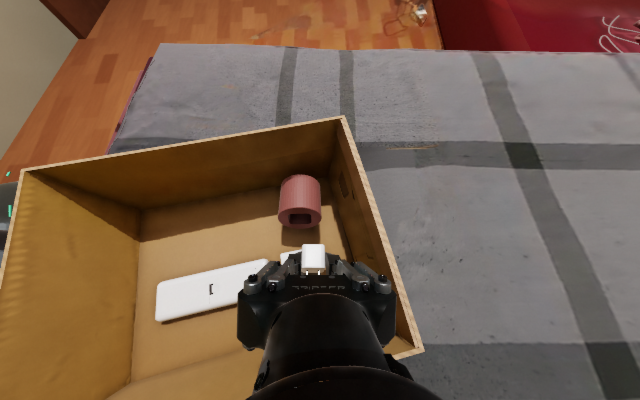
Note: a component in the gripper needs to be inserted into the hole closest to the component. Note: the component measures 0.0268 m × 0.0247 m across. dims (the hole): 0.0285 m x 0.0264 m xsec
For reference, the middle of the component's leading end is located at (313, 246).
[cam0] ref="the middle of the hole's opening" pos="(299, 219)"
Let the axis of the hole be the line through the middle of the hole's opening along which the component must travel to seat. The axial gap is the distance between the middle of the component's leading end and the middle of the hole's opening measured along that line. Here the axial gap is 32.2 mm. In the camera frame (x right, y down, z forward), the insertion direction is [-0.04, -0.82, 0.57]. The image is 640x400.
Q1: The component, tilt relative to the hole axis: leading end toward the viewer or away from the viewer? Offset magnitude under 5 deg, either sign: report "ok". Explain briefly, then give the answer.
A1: If it were straight, the component would be seen about 69° from end-on
It's seen about 71° from end-on
Its rear end leans 71 - 69 = 2° away from the viewer, so its leading end points toward the viewer
Final answer: ok
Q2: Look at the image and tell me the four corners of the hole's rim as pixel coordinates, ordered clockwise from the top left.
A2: (287, 214), (311, 213), (311, 223), (289, 224)
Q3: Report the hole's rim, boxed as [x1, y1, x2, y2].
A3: [287, 213, 311, 224]
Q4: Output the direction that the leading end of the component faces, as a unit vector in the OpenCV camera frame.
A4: [-0.01, -0.84, 0.55]
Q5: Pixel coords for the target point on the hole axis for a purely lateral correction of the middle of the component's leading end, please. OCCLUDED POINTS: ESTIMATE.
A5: (299, 243)
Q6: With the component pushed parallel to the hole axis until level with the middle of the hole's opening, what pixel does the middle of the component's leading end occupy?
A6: (312, 223)
